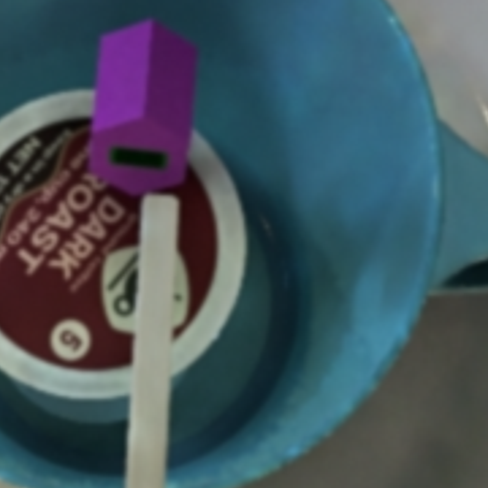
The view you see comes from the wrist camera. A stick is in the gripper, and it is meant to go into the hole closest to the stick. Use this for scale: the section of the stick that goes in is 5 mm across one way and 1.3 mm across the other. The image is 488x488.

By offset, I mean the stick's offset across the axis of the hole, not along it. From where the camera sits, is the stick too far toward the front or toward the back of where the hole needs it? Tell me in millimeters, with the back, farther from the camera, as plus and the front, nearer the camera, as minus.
+2 mm
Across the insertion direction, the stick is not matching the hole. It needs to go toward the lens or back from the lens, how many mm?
Toward the lens, 2 mm.
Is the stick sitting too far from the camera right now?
Yes
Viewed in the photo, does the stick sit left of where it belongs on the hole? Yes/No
No
